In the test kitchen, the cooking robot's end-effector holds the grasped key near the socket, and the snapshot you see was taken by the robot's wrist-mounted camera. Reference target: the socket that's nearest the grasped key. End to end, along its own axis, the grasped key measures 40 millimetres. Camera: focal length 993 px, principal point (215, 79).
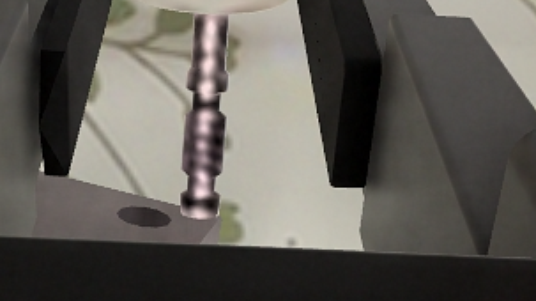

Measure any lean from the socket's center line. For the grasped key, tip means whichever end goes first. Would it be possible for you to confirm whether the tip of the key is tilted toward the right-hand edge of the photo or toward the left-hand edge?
It is tilted toward the right-hand edge.

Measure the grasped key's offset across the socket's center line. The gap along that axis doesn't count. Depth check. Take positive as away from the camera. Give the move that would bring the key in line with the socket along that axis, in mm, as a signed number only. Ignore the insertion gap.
+5.2

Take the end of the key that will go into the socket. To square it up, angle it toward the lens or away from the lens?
Away from the lens

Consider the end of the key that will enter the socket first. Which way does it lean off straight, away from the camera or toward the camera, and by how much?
Toward the camera, 4°

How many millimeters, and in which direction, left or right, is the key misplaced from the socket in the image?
7.2 mm, right
